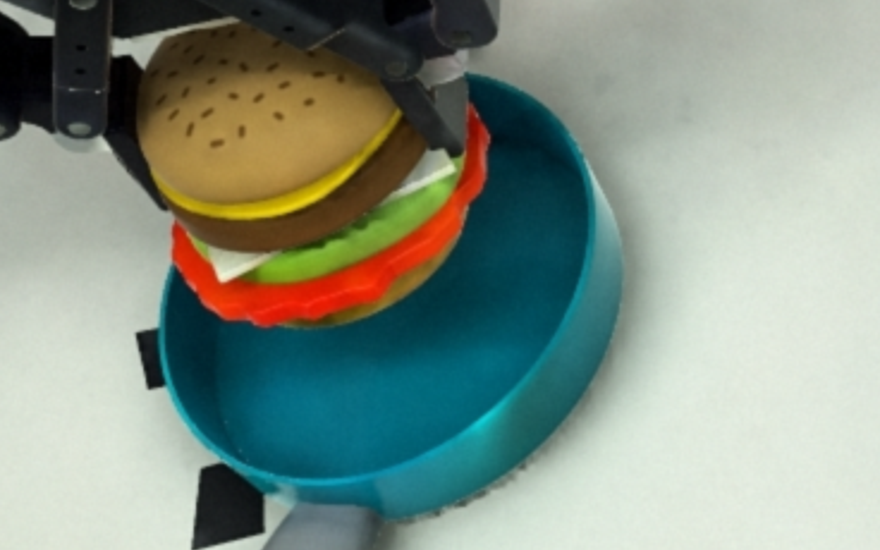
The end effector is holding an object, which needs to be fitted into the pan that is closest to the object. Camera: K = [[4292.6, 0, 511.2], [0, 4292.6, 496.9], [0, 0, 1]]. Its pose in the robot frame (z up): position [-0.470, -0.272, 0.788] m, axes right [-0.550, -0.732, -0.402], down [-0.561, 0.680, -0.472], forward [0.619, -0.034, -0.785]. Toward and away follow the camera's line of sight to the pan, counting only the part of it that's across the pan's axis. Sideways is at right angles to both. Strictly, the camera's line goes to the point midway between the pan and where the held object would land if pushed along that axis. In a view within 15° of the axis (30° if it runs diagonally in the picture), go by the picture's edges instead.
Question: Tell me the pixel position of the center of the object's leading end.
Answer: (350, 237)

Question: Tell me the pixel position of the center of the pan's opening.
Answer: (372, 272)

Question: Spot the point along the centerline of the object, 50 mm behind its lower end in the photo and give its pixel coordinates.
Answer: (267, 88)

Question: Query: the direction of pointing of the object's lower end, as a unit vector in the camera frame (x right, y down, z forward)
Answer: [0.35, 0.64, 0.69]

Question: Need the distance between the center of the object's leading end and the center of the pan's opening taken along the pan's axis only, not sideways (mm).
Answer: 14.5 mm

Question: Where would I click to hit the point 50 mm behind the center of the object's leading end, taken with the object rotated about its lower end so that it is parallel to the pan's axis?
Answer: (255, 122)

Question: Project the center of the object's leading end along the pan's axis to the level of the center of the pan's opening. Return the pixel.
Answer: (377, 269)

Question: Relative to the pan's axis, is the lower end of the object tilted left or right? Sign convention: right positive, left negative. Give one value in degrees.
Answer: -8

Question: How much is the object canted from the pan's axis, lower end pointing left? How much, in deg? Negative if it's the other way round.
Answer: 8

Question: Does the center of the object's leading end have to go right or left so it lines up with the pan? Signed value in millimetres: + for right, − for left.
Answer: -1.3

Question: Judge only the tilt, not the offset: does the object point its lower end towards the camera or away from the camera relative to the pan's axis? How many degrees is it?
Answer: towards, 8°

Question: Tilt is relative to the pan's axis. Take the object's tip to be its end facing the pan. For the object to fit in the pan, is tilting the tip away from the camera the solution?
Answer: Yes

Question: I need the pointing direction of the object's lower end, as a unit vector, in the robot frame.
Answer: [-0.13, 0.15, -0.98]

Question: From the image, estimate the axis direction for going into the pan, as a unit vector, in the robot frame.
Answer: [0.00, 0.00, -1.00]
